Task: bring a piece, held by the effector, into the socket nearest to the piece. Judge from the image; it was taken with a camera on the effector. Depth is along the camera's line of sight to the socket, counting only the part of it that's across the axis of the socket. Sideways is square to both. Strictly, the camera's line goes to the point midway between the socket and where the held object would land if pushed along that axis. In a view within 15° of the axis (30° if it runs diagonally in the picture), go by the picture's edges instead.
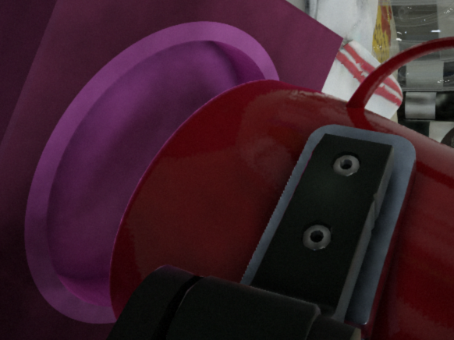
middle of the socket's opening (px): (179, 177)
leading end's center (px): (221, 208)
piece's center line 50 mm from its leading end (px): (375, 304)
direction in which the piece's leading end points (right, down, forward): [-0.79, -0.37, 0.48]

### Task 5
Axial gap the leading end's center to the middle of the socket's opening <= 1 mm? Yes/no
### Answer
no
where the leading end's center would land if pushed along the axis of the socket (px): (180, 182)
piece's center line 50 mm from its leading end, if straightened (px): (371, 304)

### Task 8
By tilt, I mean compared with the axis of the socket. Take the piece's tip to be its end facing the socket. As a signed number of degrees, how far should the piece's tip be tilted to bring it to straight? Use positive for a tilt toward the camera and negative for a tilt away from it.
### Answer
-3°

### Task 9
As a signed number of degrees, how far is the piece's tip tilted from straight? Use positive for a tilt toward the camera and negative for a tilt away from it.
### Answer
+3°

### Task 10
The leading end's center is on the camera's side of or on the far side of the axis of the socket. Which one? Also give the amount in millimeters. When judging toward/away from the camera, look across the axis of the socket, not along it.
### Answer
far side, 1.8 mm

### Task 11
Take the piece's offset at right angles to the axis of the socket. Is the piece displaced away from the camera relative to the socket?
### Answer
Yes
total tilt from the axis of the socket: 3°
